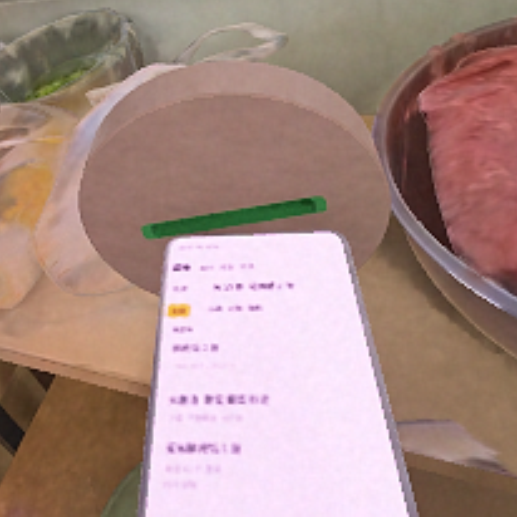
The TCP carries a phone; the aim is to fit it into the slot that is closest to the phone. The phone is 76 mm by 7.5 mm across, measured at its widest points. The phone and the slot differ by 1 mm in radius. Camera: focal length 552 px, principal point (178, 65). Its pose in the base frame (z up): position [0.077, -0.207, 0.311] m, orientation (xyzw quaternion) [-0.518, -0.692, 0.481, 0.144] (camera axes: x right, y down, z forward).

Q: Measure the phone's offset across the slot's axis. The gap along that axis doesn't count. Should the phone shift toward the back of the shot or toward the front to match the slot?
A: Toward the back
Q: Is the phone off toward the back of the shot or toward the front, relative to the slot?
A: Toward the front
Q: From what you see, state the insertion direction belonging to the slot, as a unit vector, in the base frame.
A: [-0.92, -0.38, 0.00]
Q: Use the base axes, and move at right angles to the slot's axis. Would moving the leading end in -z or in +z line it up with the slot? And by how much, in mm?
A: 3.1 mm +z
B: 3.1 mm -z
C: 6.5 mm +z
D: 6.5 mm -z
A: D
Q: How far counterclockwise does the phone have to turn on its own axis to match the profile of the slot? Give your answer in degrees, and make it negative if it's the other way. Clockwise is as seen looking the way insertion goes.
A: 10
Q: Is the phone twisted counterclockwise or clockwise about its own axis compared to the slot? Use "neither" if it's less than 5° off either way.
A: clockwise
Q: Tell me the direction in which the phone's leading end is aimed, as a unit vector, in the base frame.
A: [-0.92, -0.39, -0.02]
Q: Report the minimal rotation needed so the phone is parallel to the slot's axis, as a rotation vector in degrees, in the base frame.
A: [0, 1, 0]
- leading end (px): (254, 236)
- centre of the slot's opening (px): (231, 218)
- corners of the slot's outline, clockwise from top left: (149, 225), (313, 197), (317, 212), (155, 238)
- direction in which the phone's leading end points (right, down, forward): [0.06, -0.52, 0.85]
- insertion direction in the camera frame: [0.06, -0.54, 0.84]
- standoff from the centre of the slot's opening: 17.8 mm
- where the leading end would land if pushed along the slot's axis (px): (252, 205)
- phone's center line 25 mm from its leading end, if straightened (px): (257, 287)
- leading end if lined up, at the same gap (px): (231, 250)
